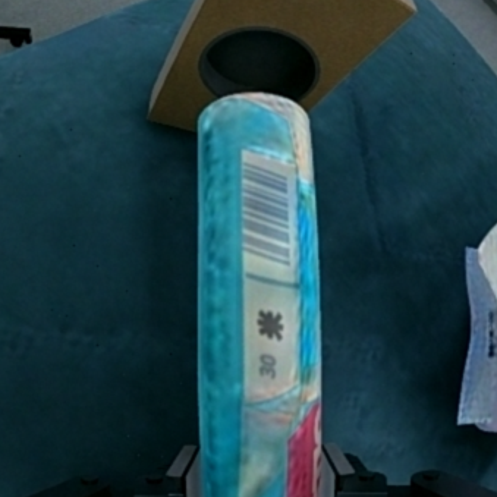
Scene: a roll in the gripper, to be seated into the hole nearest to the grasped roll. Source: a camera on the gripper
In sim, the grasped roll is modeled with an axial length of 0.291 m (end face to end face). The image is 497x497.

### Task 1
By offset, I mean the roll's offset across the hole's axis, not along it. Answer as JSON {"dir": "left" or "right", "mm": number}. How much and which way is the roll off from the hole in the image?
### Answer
{"dir": "left", "mm": 2.3}
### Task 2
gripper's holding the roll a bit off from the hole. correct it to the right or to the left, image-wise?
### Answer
to the right
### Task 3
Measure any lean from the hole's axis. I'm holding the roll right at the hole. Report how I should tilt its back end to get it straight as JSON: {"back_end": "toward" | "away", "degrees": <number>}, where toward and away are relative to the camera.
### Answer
{"back_end": "toward", "degrees": 8}
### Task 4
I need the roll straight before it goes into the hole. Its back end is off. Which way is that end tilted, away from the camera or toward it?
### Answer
Away from the camera.
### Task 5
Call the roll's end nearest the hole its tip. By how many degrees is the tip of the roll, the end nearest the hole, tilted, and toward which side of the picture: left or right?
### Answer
2° to the left
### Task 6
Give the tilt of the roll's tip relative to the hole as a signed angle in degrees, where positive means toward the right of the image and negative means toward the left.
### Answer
-2°
